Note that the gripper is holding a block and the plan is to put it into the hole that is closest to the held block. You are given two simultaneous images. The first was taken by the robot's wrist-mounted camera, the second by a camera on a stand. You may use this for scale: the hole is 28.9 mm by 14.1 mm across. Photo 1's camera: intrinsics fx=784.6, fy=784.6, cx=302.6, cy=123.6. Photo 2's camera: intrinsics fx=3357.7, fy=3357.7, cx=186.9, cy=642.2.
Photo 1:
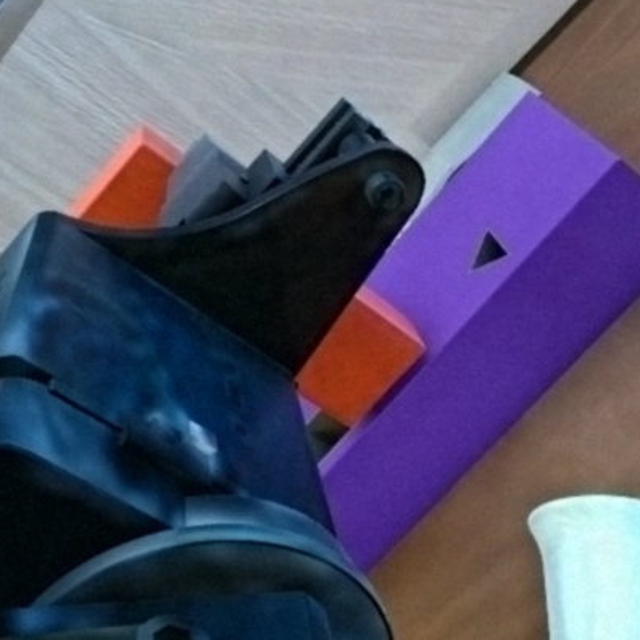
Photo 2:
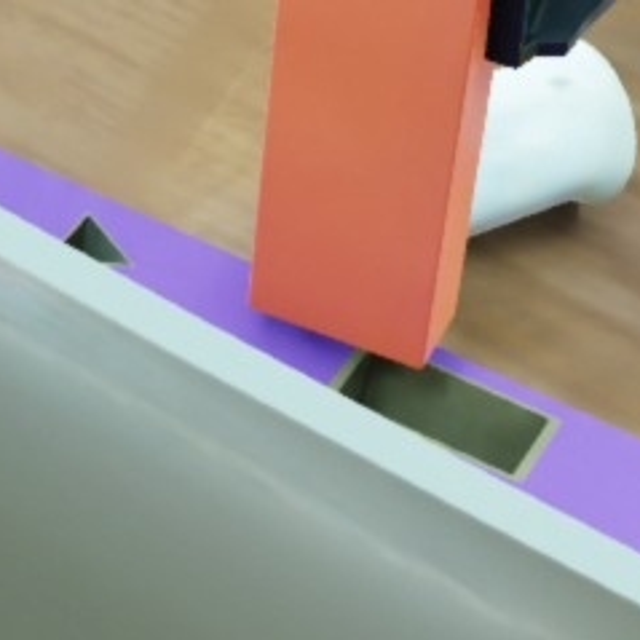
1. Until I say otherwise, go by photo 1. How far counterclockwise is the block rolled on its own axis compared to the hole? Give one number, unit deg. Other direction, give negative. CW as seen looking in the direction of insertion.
+3

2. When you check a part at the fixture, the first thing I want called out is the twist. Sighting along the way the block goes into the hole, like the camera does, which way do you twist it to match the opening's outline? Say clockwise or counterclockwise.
clockwise

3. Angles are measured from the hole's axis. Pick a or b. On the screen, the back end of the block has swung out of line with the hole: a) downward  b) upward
b

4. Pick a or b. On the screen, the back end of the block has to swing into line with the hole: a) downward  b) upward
a

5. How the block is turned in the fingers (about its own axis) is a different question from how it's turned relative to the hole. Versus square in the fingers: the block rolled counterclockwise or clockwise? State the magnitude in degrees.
1° clockwise

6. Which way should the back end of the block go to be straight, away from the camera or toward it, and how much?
Toward the camera, 2 degrees.

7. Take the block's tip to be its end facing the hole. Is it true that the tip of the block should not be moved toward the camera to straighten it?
Yes

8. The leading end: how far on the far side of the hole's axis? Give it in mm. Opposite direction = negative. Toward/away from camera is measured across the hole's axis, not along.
-14.3

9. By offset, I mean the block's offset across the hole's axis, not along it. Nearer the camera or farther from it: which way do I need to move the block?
Farther from it.
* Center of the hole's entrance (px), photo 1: (340, 413)
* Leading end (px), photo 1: (381, 373)
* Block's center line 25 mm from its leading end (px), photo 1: (310, 324)
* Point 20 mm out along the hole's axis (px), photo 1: (283, 384)
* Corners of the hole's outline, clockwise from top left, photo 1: (367, 358), (382, 394), (312, 470), (301, 430)
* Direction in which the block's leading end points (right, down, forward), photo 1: [0.73, 0.59, 0.35]
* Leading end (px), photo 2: (350, 311)
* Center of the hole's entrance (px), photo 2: (443, 407)
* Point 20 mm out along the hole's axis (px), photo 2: (469, 307)
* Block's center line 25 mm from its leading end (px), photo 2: (367, 186)
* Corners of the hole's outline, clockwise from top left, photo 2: (375, 340), (550, 419), (512, 475), (335, 394)
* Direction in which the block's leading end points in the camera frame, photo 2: [-0.05, 0.64, 0.77]
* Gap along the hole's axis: 4.1 mm
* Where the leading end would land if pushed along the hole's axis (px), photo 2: (346, 331)
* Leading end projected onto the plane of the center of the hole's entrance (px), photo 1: (392, 379)
